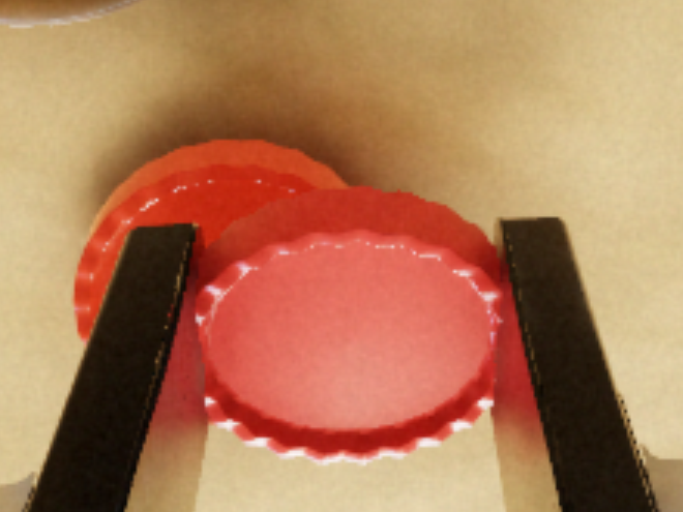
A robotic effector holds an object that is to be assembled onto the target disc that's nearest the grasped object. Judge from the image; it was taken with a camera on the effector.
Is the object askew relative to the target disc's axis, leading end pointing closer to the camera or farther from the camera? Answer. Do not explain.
closer
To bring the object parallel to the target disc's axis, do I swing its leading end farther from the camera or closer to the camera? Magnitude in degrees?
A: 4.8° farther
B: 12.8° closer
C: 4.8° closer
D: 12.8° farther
D
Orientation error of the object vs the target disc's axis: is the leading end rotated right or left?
right
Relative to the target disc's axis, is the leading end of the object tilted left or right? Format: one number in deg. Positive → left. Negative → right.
-2.6
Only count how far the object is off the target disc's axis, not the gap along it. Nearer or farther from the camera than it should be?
nearer
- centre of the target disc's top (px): (229, 302)
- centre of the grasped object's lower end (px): (351, 305)
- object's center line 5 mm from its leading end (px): (350, 348)
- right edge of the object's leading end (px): (512, 308)
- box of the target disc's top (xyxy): [71, 166, 380, 429]
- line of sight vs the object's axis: 49.3°
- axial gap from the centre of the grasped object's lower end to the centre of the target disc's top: 7.4 mm
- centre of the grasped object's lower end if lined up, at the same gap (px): (223, 350)
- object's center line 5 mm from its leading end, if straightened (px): (353, 339)
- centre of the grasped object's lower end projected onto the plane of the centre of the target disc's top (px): (349, 259)
